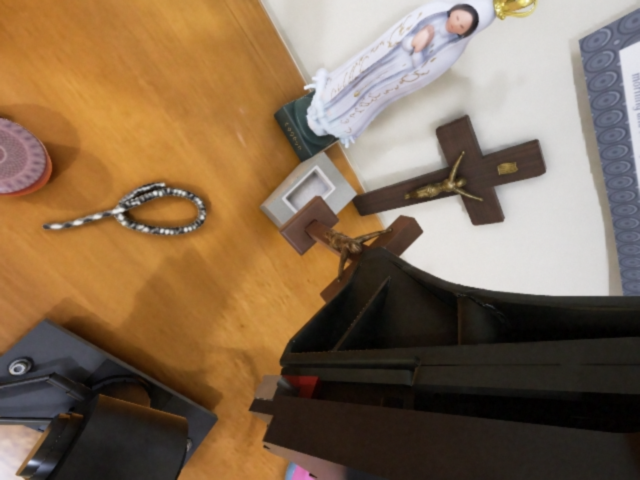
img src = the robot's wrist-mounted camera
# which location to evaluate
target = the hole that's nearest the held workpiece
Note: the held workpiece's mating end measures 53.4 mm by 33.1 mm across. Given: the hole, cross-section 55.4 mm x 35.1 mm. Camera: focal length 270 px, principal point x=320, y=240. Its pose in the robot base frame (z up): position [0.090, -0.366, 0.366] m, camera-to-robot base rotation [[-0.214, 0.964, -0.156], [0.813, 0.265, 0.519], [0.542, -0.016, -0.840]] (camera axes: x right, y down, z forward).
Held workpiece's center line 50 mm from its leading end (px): x=322, y=232

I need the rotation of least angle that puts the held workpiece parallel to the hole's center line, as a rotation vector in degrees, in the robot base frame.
[0, 1, 0]

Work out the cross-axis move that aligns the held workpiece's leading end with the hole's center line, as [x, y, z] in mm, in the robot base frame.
[-33.9, 12.7, 12.1]
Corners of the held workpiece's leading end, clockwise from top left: x=276, y=230, x=316, y=194, x=335, y=219, x=298, y=253

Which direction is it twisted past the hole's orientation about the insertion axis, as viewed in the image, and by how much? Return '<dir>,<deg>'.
clockwise,2.3

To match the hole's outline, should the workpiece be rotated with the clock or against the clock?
against
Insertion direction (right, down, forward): [-0.30, -0.19, 0.93]

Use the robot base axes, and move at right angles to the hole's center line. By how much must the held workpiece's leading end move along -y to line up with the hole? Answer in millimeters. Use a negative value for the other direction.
-12.7
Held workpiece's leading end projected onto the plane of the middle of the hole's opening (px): x=290, y=215
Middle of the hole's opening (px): x=309, y=193
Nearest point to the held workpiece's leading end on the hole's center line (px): x=330, y=195
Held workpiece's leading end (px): x=307, y=224

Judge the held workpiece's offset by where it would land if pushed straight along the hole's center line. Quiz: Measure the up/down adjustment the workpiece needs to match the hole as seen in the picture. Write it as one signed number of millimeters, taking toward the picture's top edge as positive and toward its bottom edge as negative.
+28.5 mm

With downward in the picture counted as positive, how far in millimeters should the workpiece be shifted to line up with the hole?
-28.5 mm
